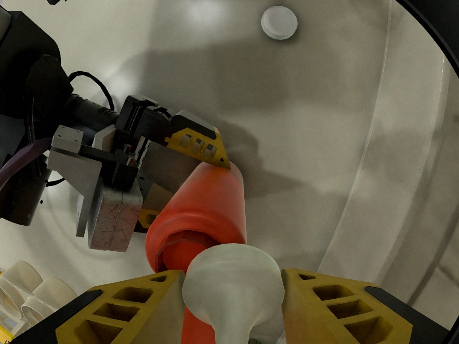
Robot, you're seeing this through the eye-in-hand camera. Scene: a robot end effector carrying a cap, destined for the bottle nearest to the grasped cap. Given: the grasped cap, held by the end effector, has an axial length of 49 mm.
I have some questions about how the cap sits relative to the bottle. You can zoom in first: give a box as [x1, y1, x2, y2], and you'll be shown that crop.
[90, 74, 360, 344]
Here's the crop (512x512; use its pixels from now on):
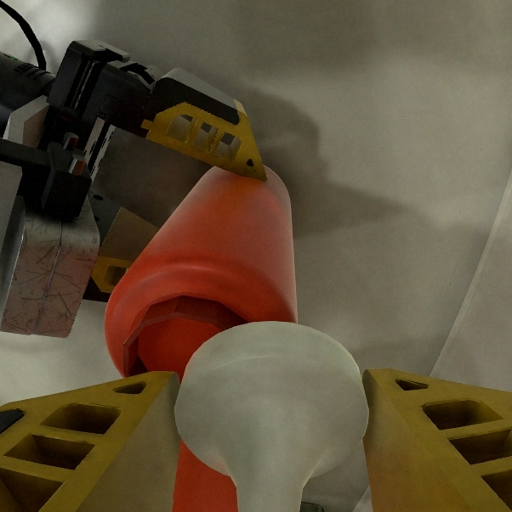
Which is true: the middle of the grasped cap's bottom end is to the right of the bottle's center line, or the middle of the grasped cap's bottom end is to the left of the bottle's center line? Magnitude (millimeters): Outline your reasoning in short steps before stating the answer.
Leading end at (272, 391), bottle at (189, 373)
Gap along the axis ≈ 7.4 mm
Pushed straight on, it lands at (272, 372)
Its miss has a component of 82.8 px to the right
Scale that way ≈ 4.16 px/mm
Offset = 82.8 / 4.16 = 19.9 mm
So: Right, 19.9 mm
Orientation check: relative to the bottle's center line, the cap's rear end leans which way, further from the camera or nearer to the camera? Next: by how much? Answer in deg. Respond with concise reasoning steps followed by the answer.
Leading end at (272, 391)
30 mm back along its center line: (269, 497)
If it were straight, that would be at (268, 495)
The difference has a component of 2.2 px further from the camera
At about 3.28 px/mm, that's 2.2 / 3.28 = 0.7 mm
Its rear end leans asin(0.7 / 30) = 1° that way, so its leading end points nearer to the camera
So: Further, 1°
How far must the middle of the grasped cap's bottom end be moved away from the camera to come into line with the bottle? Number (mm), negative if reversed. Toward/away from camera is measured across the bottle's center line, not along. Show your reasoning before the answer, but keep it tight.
Leading end at (272, 391), bottle at (189, 373)
Gap along the axis ≈ 7.4 mm
Pushed straight on, it lands at (272, 372)
Its miss has a component of 14.6 px nearer to the camera
Scale that way ≈ 3.18 px/mm
Offset = 14.6 / 3.18 = 4.6 mm
So: 4.6
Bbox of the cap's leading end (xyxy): [183, 317, 361, 449]
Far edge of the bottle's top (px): (184, 421)
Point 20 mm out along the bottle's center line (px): (172, 428)
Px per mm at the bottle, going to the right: 4.1
